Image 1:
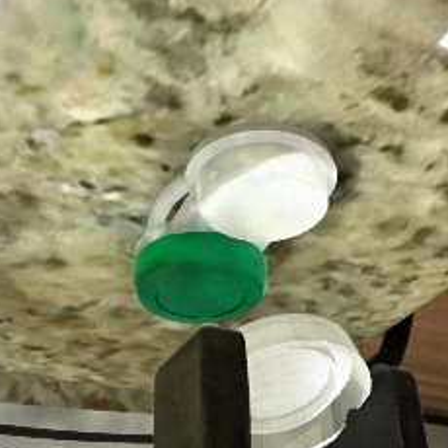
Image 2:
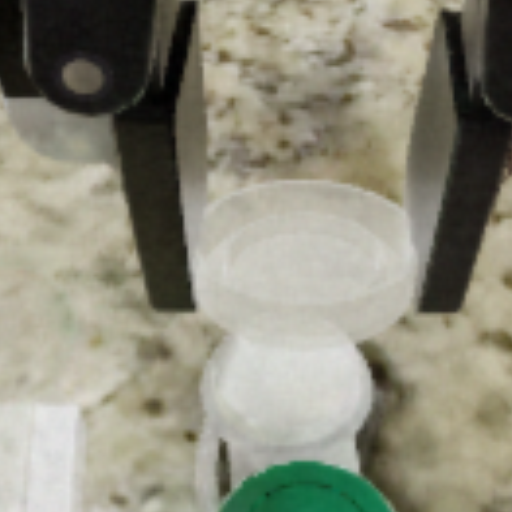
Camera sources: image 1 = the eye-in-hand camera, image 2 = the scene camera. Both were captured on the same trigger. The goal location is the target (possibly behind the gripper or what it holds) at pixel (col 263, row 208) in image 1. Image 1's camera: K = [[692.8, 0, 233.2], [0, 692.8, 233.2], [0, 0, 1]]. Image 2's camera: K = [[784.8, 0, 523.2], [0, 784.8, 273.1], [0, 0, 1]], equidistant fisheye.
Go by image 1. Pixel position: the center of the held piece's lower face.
[273, 376]

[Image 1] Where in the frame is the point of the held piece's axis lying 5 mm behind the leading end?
[280, 397]

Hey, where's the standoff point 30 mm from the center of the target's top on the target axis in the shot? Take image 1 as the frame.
[274, 339]

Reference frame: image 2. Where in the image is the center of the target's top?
[286, 368]

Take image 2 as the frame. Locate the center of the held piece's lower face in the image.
[304, 278]

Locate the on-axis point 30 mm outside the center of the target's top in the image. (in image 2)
[287, 268]

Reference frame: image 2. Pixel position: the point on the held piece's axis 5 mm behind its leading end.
[305, 247]

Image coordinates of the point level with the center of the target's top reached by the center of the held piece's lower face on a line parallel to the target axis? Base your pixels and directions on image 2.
[301, 393]

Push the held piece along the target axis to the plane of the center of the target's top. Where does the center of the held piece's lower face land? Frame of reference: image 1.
[261, 224]

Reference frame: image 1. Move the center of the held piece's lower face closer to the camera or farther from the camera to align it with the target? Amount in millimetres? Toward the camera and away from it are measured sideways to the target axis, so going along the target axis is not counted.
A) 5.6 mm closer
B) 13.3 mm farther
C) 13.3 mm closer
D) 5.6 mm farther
A

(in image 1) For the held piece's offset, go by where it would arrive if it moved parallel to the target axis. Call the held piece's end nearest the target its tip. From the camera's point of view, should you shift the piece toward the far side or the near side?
The near side

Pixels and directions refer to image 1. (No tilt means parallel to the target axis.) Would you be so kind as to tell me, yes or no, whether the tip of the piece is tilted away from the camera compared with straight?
Yes

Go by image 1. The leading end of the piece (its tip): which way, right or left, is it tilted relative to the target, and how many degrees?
Left, 11°

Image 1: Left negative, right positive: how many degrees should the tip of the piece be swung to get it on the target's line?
11°

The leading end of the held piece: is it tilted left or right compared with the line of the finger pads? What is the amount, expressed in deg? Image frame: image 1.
Left, 1°
